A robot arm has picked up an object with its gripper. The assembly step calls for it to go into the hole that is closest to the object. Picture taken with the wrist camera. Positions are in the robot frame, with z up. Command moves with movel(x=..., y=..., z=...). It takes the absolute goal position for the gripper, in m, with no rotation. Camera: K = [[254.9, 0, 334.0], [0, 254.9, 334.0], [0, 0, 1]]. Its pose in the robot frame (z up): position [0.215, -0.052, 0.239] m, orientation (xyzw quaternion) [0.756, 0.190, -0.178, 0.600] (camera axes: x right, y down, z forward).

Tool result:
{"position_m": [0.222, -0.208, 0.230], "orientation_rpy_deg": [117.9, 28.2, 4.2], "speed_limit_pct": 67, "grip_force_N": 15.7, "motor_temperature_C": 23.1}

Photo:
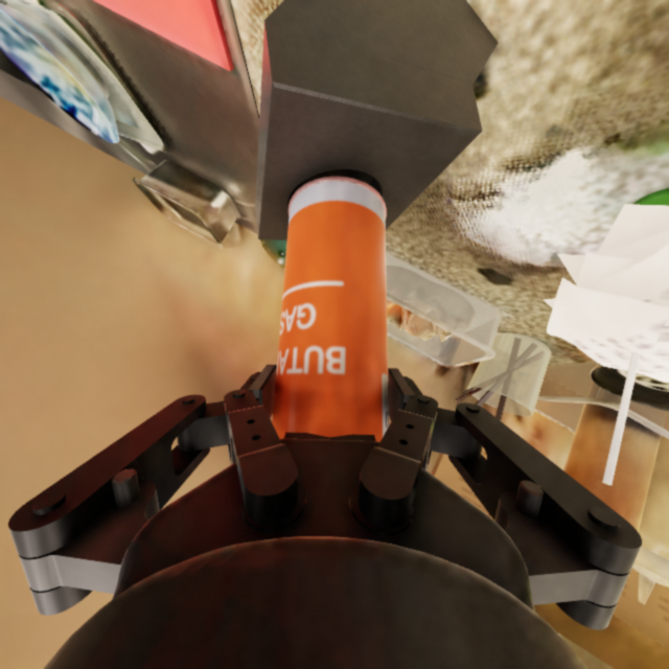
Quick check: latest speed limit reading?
67%

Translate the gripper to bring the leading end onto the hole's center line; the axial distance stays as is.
movel(x=0.222, y=-0.213, z=0.229)
